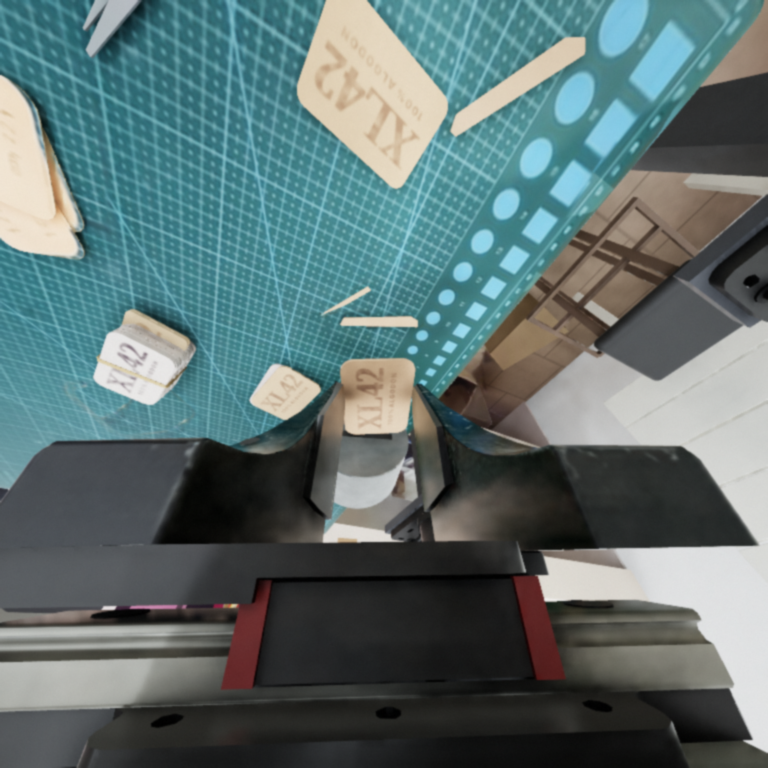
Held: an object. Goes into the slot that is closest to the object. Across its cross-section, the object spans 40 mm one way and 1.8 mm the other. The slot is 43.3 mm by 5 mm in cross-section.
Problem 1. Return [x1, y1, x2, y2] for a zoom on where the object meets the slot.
[280, 340, 440, 500]
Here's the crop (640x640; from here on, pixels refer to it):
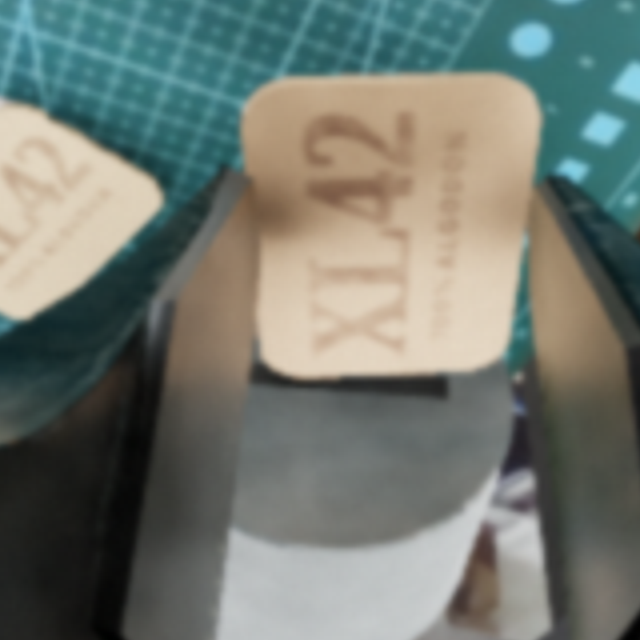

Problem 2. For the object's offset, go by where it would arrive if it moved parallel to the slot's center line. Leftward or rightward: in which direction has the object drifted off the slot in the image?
Rightward

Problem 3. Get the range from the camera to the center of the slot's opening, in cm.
19.5 cm

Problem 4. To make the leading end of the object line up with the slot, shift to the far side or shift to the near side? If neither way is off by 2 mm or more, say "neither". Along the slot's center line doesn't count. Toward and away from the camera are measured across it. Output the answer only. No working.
far side

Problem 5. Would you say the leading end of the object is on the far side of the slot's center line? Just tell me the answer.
no

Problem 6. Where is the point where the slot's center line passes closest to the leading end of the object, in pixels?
(341, 319)

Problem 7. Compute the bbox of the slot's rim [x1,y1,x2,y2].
[210, 359, 449, 398]

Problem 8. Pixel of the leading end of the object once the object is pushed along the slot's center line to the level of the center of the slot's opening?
(372, 429)

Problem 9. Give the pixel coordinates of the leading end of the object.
(384, 370)

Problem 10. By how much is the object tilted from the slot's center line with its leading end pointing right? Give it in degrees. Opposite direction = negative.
6.6

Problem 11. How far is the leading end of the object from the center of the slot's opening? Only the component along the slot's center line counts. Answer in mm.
16.6 mm

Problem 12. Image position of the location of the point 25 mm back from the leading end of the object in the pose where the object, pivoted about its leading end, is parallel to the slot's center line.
(407, 265)

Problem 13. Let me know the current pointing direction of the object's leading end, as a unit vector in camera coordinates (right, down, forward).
[-0.04, 0.76, 0.65]

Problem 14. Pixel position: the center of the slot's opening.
(332, 379)

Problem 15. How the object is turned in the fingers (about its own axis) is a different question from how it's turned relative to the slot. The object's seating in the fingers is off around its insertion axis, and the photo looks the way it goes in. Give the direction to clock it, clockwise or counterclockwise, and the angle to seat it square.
clockwise, 3.7°
